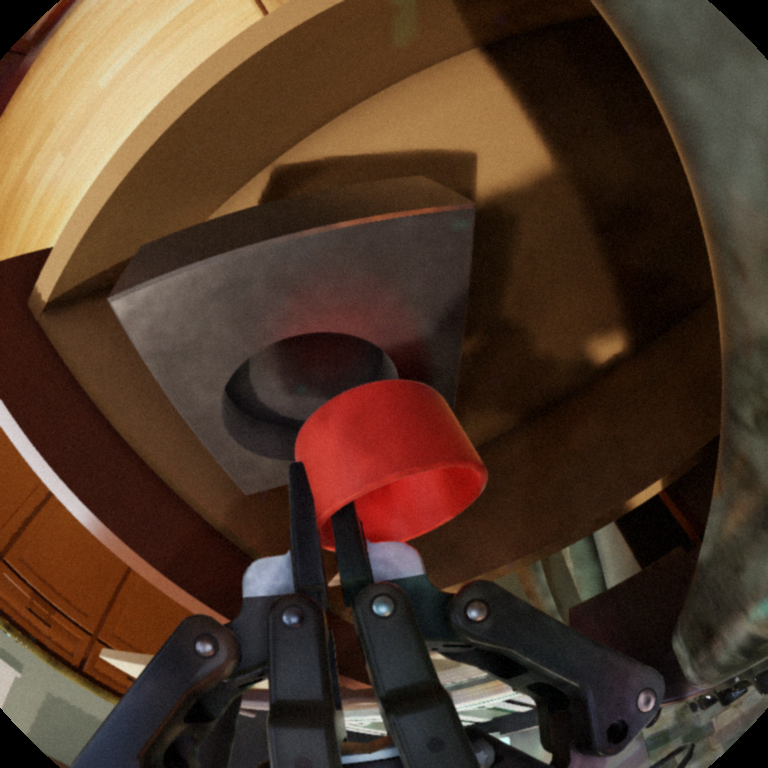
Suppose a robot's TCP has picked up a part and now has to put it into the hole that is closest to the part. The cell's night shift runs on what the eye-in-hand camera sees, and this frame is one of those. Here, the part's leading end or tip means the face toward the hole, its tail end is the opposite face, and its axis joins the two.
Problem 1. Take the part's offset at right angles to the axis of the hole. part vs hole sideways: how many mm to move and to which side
15.5 mm, left
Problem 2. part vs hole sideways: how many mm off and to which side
15.5 mm, right
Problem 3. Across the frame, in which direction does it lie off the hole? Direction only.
right
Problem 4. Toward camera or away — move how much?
11.8 mm toward the camera.
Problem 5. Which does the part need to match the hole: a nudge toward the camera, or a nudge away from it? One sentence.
It needs a nudge toward the camera.
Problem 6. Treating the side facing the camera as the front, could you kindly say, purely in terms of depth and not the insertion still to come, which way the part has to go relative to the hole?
Toward the front
